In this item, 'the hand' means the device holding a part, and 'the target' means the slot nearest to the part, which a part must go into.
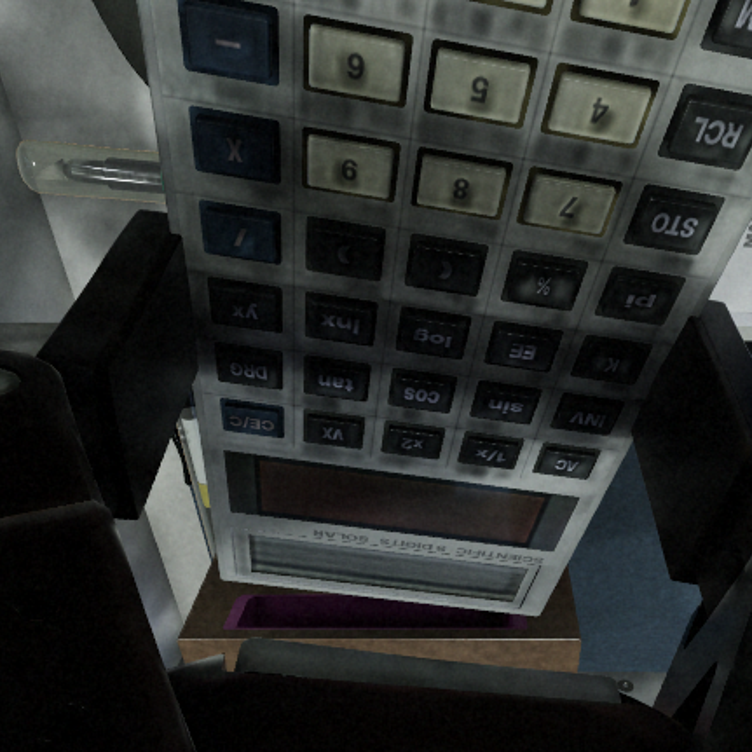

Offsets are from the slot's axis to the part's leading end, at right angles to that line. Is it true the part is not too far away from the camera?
Yes
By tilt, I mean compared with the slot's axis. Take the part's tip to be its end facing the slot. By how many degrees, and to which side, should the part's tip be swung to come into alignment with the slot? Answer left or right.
9 degrees, right
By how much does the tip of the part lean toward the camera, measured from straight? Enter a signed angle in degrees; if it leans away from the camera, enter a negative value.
-17°
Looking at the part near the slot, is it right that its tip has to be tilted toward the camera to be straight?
Yes
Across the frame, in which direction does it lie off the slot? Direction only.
right
